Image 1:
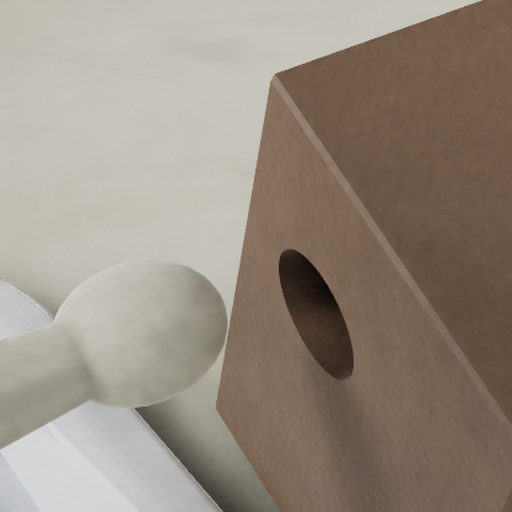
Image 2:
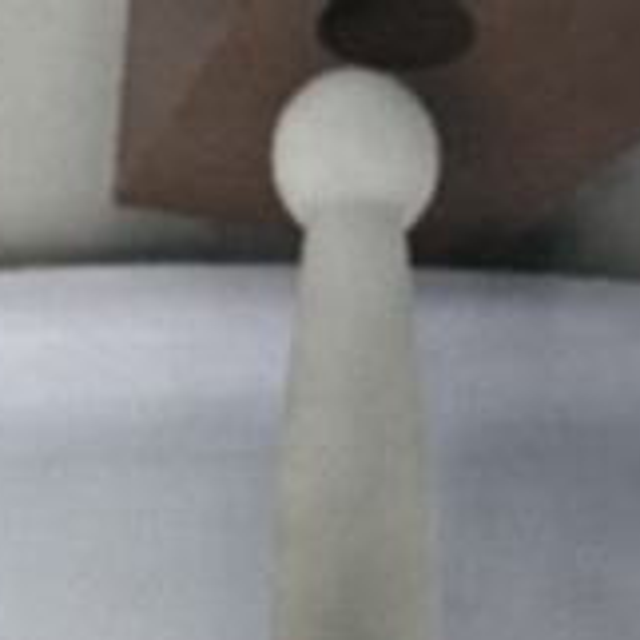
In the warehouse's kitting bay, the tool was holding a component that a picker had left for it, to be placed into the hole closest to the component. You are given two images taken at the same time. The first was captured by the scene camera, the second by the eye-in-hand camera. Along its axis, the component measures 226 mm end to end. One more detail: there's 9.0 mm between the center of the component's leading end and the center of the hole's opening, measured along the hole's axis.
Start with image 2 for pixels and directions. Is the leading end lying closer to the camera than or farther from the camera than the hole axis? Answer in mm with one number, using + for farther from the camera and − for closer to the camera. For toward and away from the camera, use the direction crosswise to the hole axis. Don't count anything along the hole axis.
-4.1

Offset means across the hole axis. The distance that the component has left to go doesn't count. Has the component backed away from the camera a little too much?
No

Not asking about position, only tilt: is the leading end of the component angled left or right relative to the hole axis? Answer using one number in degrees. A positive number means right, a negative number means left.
-1

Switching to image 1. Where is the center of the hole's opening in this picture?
[315, 315]

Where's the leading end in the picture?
[220, 299]

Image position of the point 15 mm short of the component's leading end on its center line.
[89, 354]

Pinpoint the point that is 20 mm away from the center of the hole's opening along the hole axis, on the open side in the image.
[147, 387]

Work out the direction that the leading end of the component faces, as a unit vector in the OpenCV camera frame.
[0.76, -0.38, 0.53]

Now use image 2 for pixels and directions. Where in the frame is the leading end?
[356, 78]

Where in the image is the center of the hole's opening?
[396, 30]

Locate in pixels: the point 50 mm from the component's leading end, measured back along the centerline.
[354, 557]

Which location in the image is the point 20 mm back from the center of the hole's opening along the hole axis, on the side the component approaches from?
[395, 192]

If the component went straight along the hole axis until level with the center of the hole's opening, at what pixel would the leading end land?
[357, 7]

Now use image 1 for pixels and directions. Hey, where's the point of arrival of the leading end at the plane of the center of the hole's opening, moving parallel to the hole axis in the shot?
[294, 268]
